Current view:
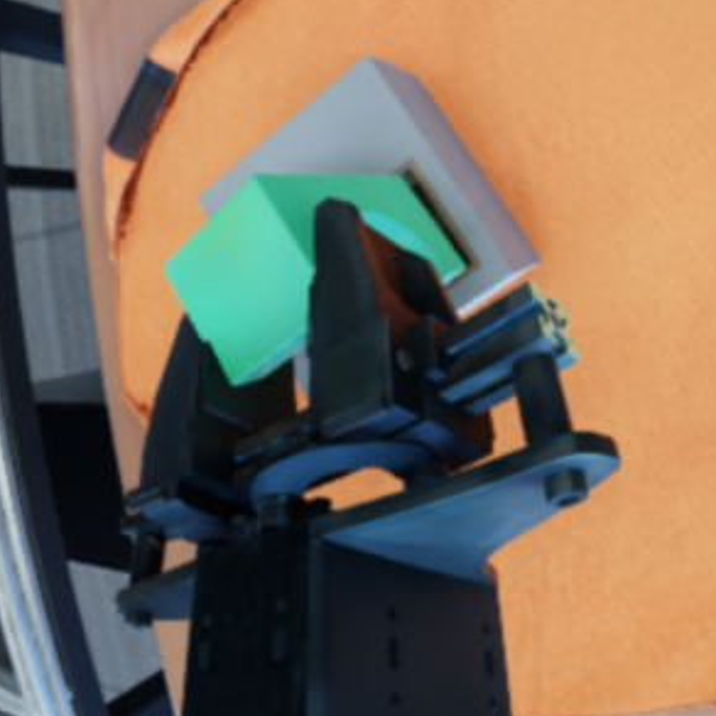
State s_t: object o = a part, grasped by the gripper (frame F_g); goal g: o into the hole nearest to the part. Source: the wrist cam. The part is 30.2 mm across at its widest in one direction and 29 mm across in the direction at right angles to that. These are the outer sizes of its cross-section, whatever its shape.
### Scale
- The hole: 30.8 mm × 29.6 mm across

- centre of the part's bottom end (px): (391, 256)
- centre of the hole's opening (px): (393, 248)
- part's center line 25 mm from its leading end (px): (339, 266)
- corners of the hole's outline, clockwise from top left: (321, 233), (409, 167), (472, 263), (377, 326)
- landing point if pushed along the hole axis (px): (396, 255)

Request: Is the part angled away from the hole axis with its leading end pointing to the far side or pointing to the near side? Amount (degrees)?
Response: near side, 5°

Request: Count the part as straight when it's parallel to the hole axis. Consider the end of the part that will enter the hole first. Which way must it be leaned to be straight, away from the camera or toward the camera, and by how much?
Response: Away from the camera, 5°

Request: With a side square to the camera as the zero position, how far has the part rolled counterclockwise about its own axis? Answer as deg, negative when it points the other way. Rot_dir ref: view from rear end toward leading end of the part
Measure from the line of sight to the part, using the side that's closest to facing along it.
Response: 26

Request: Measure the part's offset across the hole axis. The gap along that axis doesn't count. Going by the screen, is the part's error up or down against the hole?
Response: The error is down on the screen.

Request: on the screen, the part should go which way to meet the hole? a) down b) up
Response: b

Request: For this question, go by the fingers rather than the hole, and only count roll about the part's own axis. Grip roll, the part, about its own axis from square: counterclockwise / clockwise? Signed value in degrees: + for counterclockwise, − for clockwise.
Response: 6

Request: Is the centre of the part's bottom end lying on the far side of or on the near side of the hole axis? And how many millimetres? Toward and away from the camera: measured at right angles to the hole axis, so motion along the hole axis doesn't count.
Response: near side, 0.5 mm

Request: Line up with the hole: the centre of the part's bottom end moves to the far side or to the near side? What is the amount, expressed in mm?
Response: far side, 0.5 mm

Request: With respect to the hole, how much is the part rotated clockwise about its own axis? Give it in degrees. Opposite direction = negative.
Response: -4

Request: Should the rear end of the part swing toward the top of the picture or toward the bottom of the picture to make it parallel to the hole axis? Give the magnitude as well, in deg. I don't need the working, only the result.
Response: up, 1°
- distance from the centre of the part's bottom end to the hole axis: 2.0 mm
